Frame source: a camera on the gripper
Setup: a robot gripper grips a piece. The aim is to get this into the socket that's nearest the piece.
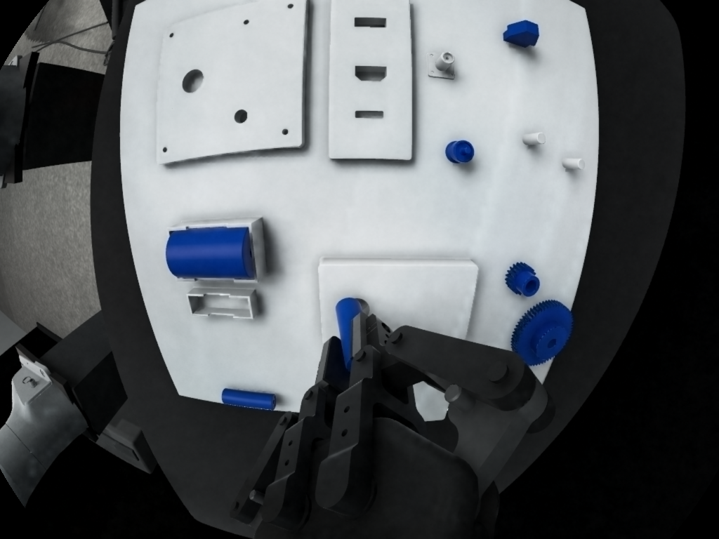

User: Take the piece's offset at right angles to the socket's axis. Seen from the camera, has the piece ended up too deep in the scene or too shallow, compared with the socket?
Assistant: Too shallow
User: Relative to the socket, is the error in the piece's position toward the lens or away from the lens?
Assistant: Toward the lens
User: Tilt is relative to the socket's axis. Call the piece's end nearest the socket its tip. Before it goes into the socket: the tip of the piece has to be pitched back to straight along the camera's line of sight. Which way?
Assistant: Away from the lens
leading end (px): x=348, y=307
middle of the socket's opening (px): x=356, y=309
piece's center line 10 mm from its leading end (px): x=350, y=317
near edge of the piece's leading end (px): x=348, y=297
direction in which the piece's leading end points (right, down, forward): [-0.17, -0.49, 0.86]
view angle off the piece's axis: 38 degrees
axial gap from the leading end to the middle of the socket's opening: 5.6 mm
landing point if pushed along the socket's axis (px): x=348, y=303
